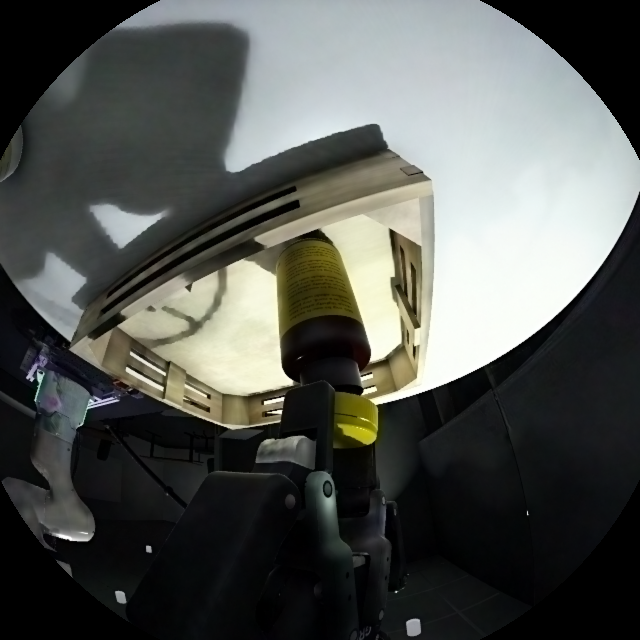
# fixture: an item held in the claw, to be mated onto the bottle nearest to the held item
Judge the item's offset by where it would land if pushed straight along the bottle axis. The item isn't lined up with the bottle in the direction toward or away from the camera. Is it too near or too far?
Too near
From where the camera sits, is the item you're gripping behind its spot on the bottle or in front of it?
In front
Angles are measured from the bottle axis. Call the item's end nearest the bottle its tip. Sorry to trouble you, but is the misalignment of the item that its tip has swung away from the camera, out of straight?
Yes
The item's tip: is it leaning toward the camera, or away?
away
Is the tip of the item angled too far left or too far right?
Too far right
